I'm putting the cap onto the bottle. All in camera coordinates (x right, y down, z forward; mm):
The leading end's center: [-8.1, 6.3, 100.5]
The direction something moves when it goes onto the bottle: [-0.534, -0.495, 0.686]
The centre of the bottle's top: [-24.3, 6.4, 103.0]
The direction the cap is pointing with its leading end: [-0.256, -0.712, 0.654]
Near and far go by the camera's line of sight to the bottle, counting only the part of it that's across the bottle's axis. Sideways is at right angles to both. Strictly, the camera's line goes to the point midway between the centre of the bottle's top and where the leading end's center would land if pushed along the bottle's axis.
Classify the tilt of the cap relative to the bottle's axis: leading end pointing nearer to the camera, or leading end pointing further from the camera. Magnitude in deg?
4 degrees nearer
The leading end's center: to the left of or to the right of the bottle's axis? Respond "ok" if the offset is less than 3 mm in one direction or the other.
right
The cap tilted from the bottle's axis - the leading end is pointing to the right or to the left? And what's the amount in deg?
20 degrees right
